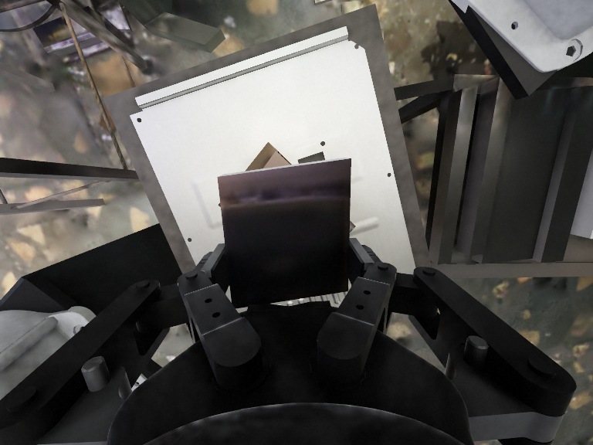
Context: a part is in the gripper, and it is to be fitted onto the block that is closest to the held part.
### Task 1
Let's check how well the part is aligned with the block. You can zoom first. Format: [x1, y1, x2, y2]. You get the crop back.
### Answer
[150, 30, 450, 330]
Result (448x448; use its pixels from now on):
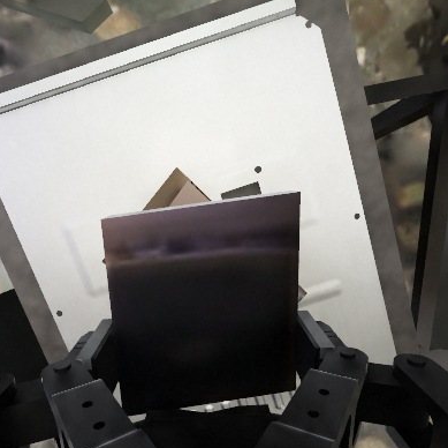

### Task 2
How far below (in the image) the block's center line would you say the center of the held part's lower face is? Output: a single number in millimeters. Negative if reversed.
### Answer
-4.8

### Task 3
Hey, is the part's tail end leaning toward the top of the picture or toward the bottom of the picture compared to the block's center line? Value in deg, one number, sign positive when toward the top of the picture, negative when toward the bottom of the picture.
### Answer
-5.0

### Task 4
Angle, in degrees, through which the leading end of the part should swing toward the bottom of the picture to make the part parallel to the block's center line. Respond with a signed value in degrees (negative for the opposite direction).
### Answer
5.0

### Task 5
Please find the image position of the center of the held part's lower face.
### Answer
(204, 300)

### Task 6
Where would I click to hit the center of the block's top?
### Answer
(204, 287)

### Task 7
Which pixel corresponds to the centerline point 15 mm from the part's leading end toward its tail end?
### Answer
(204, 313)

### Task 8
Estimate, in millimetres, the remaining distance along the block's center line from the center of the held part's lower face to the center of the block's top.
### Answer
Unclear from nearly end-on: roughly 46 to 67 mm. A side view would settle it.

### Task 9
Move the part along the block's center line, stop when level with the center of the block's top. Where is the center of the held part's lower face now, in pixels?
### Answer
(204, 279)
